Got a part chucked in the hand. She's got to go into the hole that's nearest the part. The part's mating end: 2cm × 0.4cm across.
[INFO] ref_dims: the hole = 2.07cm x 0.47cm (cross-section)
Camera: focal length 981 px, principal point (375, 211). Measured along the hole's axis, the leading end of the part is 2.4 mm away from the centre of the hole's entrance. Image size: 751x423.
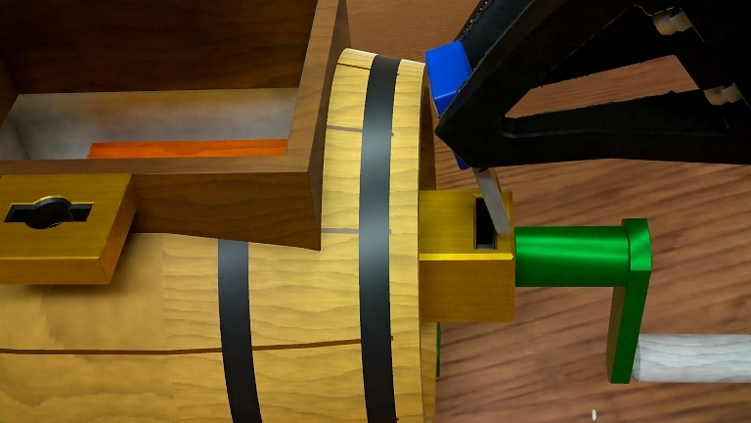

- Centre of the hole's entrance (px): (484, 220)
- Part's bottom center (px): (501, 214)
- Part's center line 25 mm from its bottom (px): (476, 146)
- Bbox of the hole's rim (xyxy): [474, 194, 495, 248]
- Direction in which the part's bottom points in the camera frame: [0.34, 0.70, 0.62]
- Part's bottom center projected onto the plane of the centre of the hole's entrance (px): (501, 220)

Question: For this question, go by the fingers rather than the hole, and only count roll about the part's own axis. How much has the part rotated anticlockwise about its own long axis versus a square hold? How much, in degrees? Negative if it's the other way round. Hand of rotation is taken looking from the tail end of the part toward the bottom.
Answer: 9.5

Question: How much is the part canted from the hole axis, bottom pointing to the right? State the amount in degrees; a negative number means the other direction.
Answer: 15.5

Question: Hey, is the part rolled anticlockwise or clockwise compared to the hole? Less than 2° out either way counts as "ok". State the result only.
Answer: Anticlockwise

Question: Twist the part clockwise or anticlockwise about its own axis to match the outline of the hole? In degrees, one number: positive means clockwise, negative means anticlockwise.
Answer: 7.5

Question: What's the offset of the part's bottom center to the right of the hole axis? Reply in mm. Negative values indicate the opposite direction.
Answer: 4.5

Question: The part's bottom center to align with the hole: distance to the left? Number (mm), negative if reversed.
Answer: 4.5
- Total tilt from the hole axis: 15.5°
